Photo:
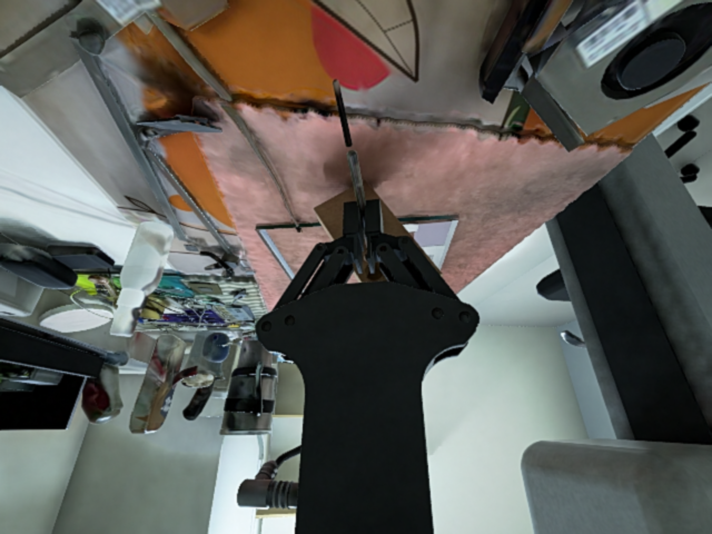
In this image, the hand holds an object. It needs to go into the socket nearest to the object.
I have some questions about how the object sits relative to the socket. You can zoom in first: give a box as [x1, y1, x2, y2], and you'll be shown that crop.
[300, 210, 420, 330]
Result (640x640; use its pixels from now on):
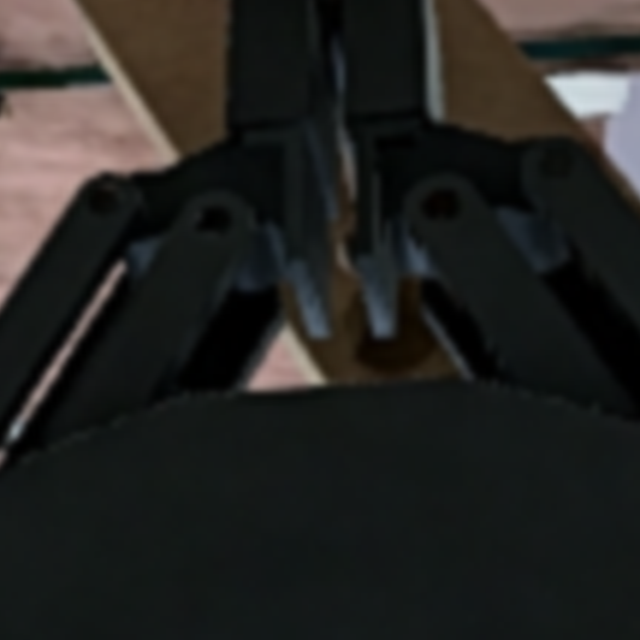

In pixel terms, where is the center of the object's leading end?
[380, 255]

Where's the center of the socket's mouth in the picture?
[392, 324]

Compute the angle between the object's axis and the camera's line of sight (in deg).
37 deg

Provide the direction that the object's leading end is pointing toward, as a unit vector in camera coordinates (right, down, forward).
[0.16, 0.57, 0.80]

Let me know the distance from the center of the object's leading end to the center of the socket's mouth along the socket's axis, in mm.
13.7 mm

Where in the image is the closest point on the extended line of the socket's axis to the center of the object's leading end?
[382, 275]

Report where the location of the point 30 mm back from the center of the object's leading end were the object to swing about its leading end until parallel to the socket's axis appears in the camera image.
[352, 119]

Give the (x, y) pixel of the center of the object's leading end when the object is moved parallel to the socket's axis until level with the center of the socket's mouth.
[390, 305]

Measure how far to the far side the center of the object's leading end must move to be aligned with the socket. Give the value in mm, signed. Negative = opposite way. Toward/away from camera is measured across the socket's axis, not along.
-2.6

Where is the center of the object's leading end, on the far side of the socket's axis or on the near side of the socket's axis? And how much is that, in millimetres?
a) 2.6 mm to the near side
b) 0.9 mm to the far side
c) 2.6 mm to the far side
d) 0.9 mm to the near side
c

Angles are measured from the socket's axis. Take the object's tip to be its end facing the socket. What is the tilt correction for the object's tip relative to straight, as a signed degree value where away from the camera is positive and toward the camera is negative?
+9°
